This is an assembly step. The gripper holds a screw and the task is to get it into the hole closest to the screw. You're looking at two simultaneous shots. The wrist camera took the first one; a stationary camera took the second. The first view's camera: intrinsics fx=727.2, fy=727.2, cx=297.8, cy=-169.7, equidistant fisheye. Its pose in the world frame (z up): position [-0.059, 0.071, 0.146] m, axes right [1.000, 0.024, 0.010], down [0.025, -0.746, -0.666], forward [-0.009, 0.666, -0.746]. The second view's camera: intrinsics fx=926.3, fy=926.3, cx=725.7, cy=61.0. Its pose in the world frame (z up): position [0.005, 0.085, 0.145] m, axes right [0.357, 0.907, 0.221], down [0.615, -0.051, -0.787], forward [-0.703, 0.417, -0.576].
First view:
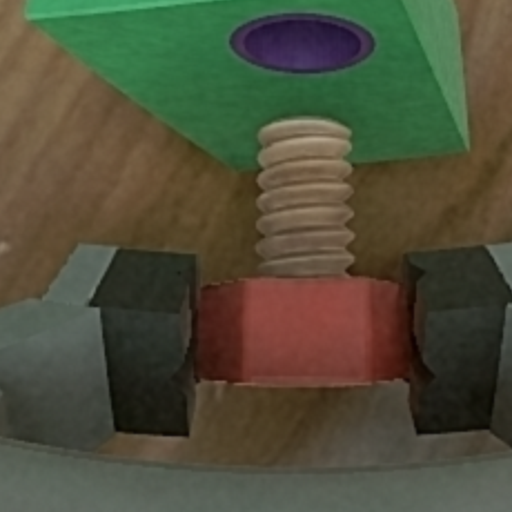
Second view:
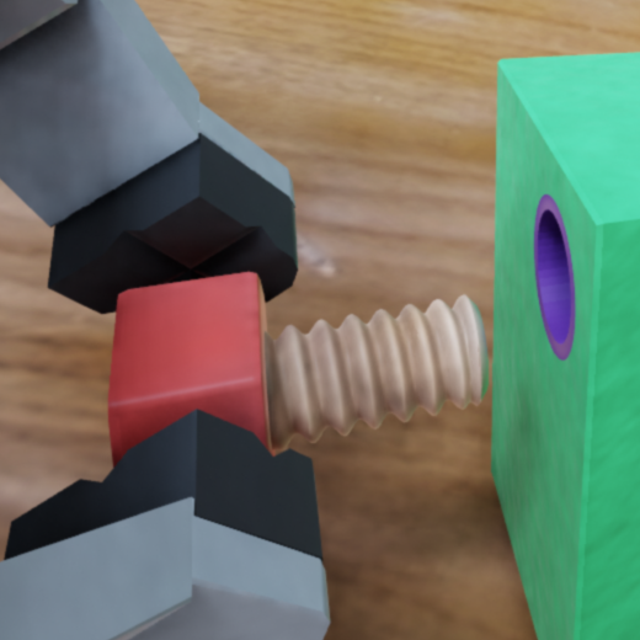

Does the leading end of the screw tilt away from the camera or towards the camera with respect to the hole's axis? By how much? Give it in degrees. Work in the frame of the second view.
Away, 0.9 degrees

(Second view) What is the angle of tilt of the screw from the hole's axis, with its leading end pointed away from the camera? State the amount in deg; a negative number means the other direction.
+0.9

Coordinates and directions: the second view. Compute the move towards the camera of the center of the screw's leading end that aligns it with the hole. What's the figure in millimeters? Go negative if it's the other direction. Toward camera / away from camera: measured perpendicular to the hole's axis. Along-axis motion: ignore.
+7.7

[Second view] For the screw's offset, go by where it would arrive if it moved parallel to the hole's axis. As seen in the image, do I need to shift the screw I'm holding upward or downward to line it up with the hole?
upward

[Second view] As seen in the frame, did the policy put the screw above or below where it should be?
Below

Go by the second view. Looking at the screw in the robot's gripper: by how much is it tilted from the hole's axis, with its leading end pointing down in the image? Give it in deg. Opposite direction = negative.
-1.2
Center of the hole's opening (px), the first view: [302, 46]
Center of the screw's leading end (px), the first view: [304, 127]
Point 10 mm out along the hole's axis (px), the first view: [300, 121]
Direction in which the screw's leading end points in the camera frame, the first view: [0.00, -0.75, 0.67]
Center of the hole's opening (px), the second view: [553, 276]
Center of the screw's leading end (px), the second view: [479, 347]
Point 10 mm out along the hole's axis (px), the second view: [460, 290]
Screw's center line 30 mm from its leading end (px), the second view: [171, 408]
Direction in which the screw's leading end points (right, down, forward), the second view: [0.90, -0.07, 0.44]
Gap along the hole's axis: 7.4 mm
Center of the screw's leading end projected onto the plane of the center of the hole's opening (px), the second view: [544, 336]
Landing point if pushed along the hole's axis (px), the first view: [305, 76]

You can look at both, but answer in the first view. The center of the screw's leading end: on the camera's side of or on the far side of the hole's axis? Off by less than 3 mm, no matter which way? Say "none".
Far side

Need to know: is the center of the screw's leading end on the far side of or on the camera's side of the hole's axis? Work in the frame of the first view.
Far side
